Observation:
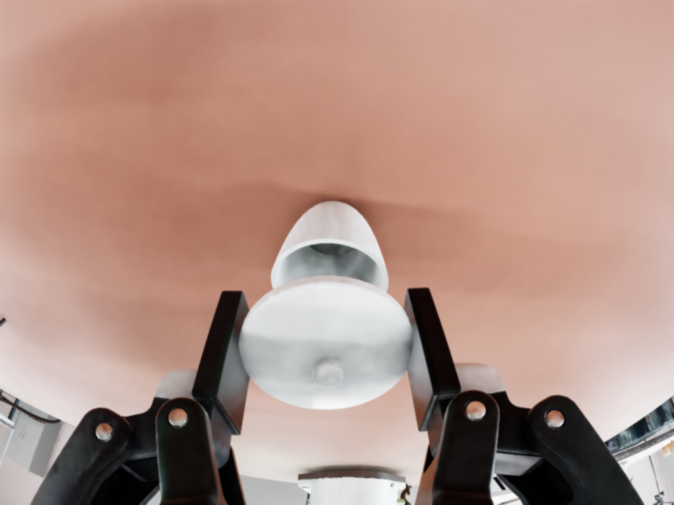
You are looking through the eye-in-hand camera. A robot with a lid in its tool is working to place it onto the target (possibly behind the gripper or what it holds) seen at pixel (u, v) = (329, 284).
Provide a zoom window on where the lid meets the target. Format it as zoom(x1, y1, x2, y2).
zoom(150, 180, 440, 470)
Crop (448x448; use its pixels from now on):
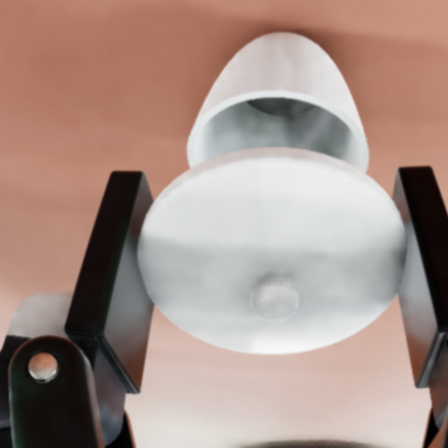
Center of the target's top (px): x=277, y=161
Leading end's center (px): x=273, y=259
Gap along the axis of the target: 29 mm
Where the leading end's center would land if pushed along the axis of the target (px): x=279, y=151
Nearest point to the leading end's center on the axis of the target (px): x=271, y=269

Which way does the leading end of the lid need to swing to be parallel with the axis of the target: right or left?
Right

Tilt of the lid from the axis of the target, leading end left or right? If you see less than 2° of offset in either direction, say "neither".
Left

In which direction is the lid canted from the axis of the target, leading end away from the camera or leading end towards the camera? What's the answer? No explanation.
Away

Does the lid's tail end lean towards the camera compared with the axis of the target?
Yes

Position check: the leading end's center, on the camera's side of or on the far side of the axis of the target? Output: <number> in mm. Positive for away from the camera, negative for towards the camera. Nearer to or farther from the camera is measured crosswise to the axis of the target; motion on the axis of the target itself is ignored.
-4

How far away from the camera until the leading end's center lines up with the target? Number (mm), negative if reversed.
4
